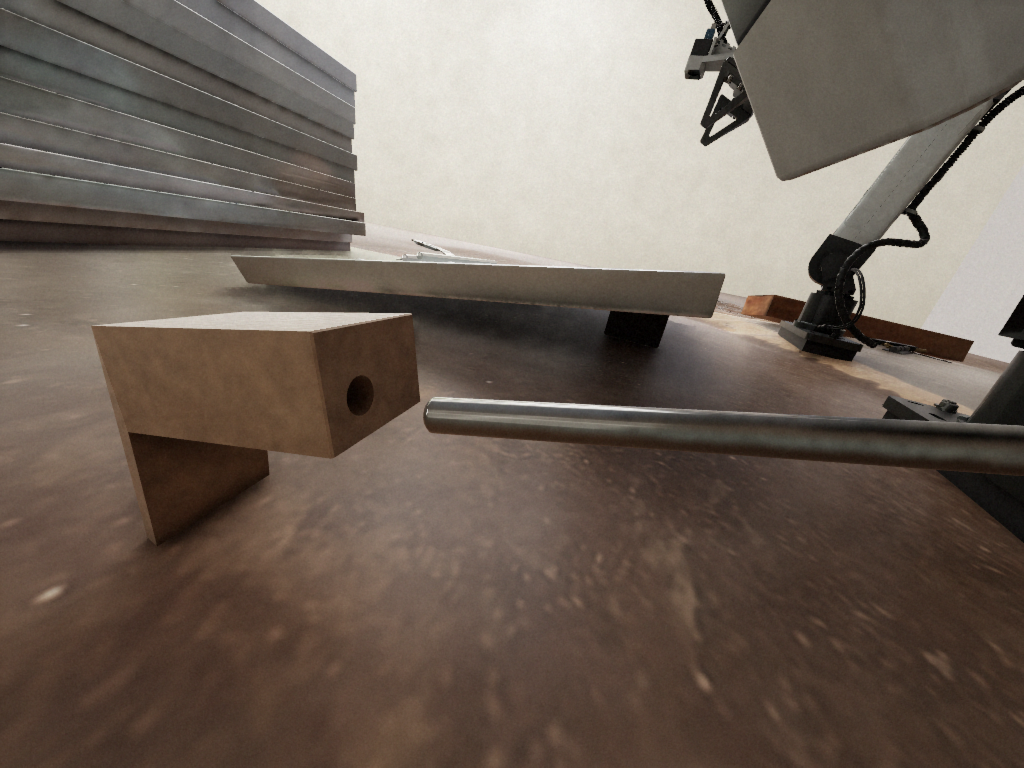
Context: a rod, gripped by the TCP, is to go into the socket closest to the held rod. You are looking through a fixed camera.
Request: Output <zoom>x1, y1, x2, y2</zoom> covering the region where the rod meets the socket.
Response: <zoom>220, 250, 540, 570</zoom>
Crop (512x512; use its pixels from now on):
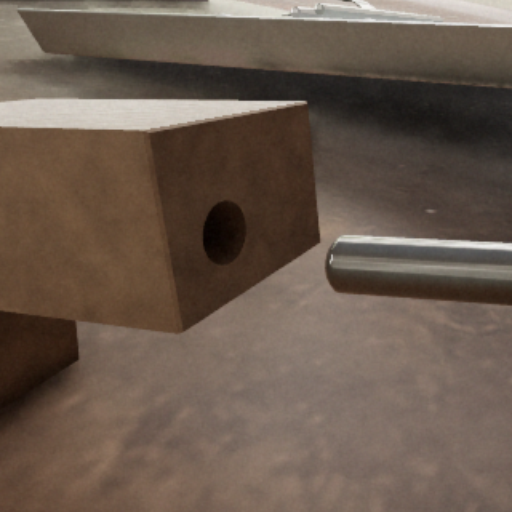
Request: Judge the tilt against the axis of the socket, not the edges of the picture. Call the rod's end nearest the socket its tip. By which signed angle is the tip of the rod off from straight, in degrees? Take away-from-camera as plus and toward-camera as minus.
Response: -2.1°
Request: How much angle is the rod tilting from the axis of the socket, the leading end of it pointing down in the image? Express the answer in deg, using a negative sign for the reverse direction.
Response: +1.4
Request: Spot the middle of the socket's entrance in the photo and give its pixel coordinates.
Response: (225, 232)
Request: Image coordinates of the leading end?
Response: (334, 263)
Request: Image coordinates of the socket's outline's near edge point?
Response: (202, 230)
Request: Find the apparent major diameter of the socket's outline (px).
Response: 66 px
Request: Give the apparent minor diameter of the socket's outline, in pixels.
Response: 43 px
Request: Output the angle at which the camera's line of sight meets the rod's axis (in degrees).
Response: 65.1°
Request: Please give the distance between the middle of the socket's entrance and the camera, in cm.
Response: 8.3 cm
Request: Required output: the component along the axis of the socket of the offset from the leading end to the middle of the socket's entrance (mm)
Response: 16.4 mm
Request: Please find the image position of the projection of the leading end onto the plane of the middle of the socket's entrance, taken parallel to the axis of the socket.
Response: (223, 253)
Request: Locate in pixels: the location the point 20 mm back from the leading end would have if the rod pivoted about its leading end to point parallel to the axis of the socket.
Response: (488, 276)
